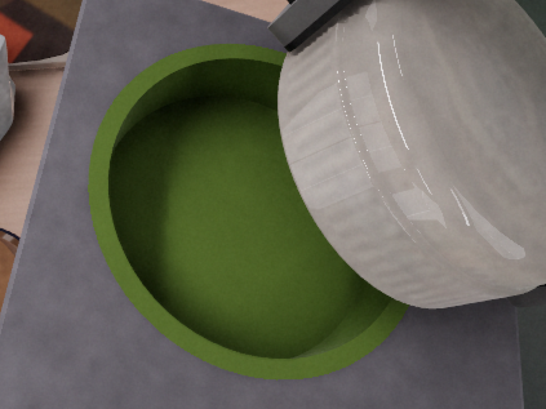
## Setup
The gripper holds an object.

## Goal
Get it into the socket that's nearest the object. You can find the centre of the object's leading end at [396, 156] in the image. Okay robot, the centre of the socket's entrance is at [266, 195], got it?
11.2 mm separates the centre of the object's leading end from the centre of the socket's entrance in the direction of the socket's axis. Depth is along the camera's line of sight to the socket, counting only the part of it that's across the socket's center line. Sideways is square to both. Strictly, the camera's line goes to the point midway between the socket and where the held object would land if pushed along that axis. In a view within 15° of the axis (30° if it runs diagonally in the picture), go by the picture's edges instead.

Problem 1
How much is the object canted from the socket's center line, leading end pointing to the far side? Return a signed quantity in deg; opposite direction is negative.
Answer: -12

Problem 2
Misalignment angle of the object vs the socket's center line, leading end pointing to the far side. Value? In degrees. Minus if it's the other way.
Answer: -12

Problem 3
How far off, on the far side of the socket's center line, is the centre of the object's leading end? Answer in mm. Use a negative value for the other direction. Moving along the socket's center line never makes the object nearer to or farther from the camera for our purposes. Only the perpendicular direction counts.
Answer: 26

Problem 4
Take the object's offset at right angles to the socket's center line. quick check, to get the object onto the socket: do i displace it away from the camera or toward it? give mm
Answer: toward the camera, 26 mm

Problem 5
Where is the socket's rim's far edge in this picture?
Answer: [366, 123]

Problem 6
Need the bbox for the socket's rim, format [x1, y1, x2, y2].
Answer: [109, 58, 408, 357]

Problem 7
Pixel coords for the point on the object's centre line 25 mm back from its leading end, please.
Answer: [515, 99]

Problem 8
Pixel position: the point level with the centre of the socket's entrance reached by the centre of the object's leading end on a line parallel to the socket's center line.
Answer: [364, 176]
